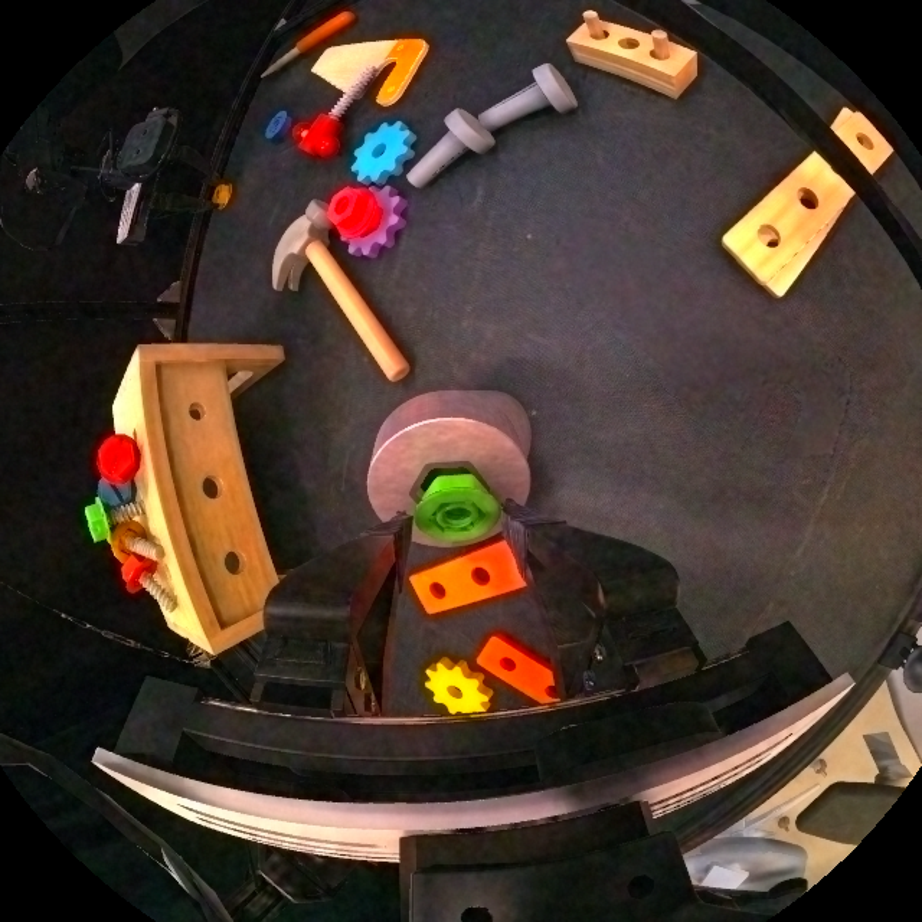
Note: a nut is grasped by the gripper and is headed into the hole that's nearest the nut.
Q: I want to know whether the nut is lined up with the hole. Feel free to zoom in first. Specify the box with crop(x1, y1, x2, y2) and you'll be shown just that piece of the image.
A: crop(390, 430, 540, 580)
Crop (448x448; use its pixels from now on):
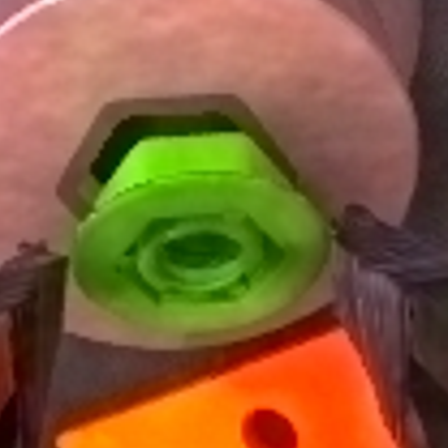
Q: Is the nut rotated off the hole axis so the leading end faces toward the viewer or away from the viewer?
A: toward
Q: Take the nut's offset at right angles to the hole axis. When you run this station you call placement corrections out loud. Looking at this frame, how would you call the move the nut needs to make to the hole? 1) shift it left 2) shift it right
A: 1
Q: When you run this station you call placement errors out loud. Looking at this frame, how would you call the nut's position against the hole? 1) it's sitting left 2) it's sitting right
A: 2
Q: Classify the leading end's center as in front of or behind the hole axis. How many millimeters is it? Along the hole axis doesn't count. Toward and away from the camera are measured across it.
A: in front, 2.0 mm
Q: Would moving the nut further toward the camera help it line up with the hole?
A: No
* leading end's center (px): (194, 192)
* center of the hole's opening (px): (176, 185)
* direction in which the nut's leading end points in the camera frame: [-0.08, -0.70, 0.70]
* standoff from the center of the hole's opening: 4.4 mm
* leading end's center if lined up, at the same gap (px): (178, 204)
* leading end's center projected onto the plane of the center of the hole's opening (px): (192, 173)
